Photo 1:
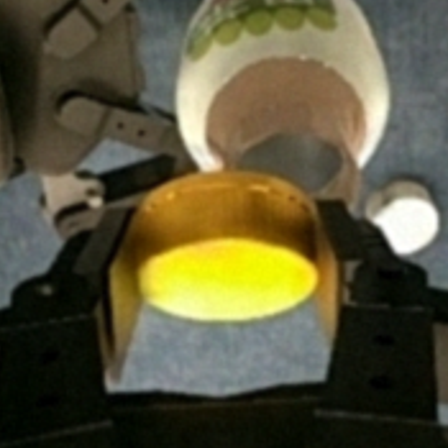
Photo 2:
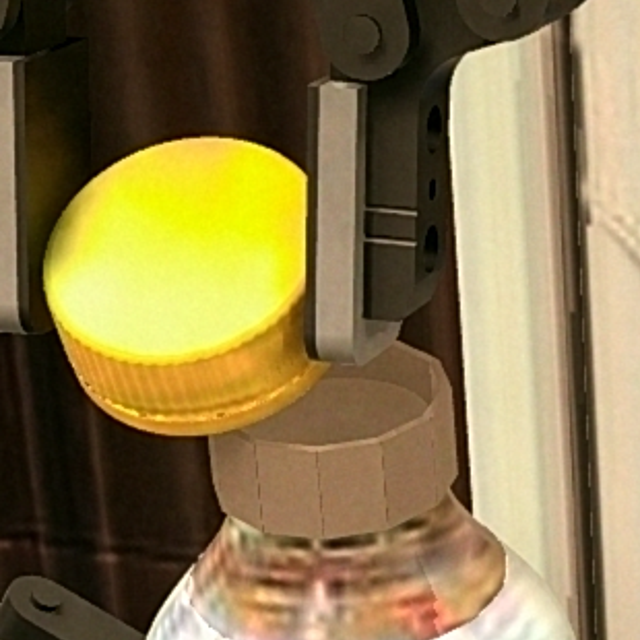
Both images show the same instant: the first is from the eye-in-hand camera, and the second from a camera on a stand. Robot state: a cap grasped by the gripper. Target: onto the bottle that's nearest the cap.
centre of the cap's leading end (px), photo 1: (226, 217)
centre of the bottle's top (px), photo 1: (291, 188)
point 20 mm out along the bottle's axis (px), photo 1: (299, 238)
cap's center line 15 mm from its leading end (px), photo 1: (227, 278)
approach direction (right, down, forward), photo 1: [-0.06, -0.46, 0.88]
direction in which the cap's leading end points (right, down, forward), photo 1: [-0.05, -0.80, 0.60]
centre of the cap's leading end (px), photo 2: (212, 321)
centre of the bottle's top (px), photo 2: (327, 391)
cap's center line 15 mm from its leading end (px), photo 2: (186, 252)
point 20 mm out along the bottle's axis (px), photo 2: (316, 259)
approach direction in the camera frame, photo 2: [0.04, 0.88, 0.48]
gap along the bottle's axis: 10 mm
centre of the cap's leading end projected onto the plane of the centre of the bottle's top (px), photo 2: (218, 384)
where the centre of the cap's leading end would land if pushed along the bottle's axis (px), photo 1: (226, 194)
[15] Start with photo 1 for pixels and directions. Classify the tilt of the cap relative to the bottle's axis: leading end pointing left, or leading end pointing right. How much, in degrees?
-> right, 1°
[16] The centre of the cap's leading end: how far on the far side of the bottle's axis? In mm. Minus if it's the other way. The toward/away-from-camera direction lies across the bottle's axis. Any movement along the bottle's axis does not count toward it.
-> 0
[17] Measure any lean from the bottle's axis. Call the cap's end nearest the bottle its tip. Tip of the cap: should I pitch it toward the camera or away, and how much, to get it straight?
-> Away, 25°
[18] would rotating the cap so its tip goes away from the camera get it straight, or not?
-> yes
